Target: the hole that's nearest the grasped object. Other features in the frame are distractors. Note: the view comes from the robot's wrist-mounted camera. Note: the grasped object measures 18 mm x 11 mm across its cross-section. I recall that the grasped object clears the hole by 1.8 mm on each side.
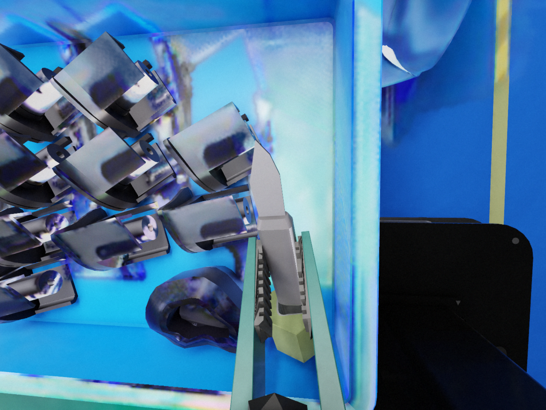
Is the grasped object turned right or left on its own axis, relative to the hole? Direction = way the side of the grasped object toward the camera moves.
Left
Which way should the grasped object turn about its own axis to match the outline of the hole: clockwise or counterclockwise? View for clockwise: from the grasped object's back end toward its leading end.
Counterclockwise
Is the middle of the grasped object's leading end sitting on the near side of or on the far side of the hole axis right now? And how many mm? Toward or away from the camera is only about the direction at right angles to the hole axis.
Far side, 0.4 mm
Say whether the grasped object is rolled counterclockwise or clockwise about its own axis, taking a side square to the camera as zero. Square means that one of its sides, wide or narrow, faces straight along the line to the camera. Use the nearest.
Clockwise
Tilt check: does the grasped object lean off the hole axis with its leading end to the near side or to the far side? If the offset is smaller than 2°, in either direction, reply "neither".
Far side
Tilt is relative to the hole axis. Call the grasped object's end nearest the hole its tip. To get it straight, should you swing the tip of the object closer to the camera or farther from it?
closer
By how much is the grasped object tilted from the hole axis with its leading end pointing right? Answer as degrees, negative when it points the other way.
-1
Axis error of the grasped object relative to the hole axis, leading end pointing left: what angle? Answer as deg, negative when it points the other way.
+1
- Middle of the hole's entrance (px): (294, 303)
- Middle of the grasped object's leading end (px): (292, 299)
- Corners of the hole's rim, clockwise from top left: (278, 296), (308, 292), (311, 311), (278, 315)
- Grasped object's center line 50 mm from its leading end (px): (281, 250)
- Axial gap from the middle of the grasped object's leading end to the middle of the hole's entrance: 3.8 mm
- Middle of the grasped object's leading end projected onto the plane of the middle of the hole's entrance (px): (293, 303)
